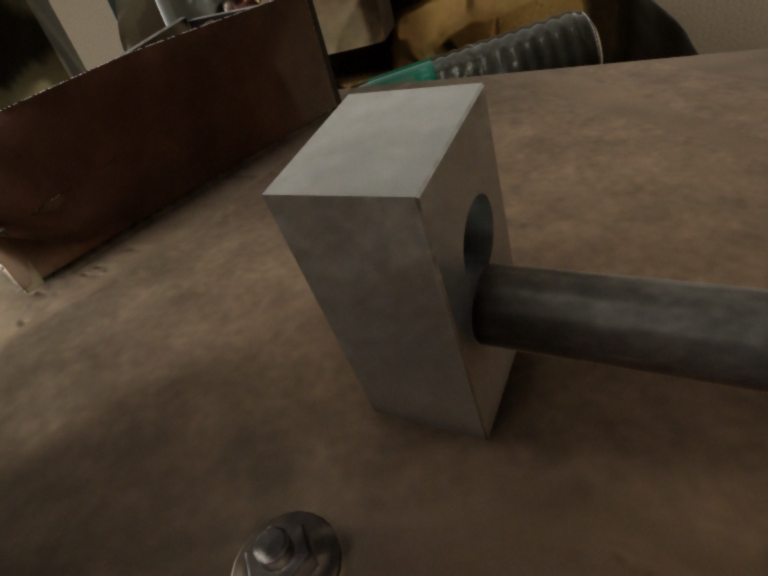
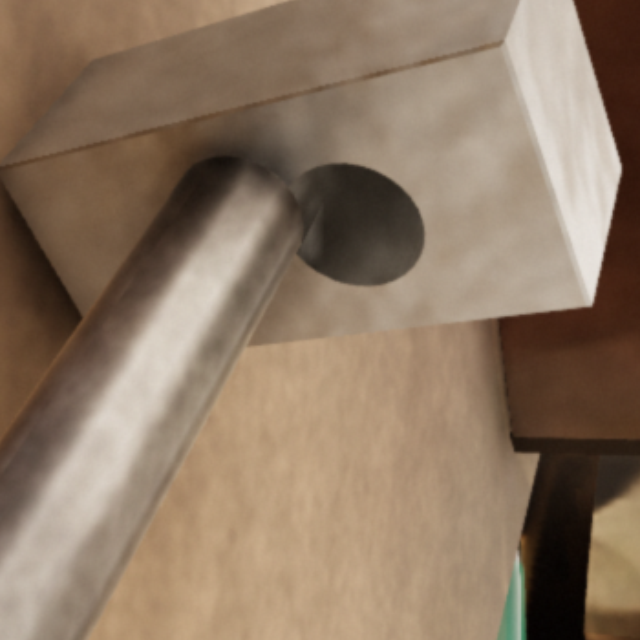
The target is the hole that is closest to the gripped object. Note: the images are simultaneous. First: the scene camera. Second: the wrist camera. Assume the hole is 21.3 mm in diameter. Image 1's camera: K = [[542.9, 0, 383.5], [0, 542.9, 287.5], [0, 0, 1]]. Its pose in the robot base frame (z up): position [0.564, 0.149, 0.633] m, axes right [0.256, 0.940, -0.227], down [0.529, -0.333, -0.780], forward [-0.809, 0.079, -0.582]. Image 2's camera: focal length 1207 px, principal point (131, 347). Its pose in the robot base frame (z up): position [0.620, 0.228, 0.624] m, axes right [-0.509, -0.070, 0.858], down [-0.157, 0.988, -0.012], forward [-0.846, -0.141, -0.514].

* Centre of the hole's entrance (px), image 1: (479, 239)
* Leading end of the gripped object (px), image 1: (485, 303)
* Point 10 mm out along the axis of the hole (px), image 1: (522, 241)
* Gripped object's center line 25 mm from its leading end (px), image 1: (593, 318)
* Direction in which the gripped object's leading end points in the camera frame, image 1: [-0.87, -0.12, 0.48]
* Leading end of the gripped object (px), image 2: (240, 213)
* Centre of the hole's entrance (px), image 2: (351, 227)
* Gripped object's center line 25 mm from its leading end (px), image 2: (175, 317)
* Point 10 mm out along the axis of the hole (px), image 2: (332, 269)
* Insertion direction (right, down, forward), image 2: [0.39, -0.65, 0.66]
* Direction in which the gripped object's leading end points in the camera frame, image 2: [0.40, -0.63, 0.67]
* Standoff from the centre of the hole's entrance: 0.8 mm
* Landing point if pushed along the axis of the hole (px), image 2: (241, 209)
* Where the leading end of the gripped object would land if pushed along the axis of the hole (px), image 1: (482, 303)

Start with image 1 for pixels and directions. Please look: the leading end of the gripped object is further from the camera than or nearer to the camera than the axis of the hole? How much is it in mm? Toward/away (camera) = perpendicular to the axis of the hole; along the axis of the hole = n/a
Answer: Further, 6.5 mm

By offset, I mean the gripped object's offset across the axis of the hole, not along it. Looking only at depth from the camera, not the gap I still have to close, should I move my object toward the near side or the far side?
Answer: Toward the near side.

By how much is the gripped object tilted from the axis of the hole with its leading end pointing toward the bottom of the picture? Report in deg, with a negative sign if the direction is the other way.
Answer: -1.3

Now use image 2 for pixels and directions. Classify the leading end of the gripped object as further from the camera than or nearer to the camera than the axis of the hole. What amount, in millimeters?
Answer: Further, 6.3 mm
